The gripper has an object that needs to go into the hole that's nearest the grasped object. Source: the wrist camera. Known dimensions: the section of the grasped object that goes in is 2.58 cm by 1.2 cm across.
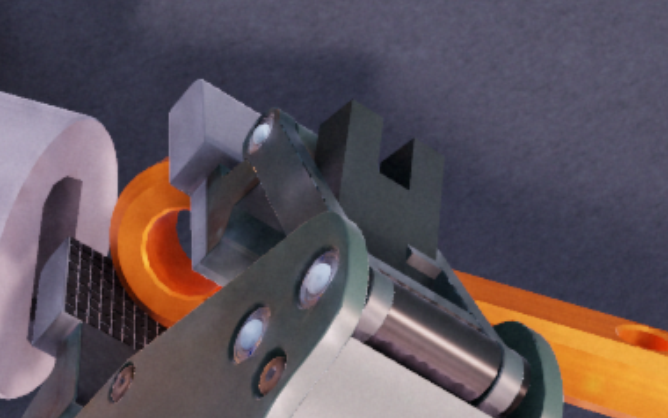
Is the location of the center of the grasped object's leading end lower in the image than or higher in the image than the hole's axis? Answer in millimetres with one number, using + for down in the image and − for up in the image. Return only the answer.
-8.8
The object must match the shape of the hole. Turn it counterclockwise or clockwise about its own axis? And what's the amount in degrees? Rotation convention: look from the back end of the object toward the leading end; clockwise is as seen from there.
counterclockwise, 2 deg
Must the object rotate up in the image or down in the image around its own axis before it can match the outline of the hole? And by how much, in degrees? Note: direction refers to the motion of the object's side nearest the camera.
down, 2 deg
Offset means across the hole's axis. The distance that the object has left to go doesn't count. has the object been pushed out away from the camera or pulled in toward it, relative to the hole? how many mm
pulled in toward the camera, 4.7 mm
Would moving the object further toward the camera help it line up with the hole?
No
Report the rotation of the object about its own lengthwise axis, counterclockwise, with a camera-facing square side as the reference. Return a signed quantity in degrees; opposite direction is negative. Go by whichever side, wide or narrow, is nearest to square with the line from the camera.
22
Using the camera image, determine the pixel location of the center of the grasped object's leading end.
[120, 217]
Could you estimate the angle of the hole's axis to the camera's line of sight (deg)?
68 deg
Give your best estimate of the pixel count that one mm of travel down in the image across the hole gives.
6.6
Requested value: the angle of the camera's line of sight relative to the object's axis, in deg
69 deg
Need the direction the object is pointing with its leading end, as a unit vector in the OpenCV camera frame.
[-0.88, -0.25, 0.41]
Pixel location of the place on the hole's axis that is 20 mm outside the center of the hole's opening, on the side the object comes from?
[176, 297]
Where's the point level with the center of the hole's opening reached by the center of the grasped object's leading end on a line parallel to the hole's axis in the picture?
[61, 199]
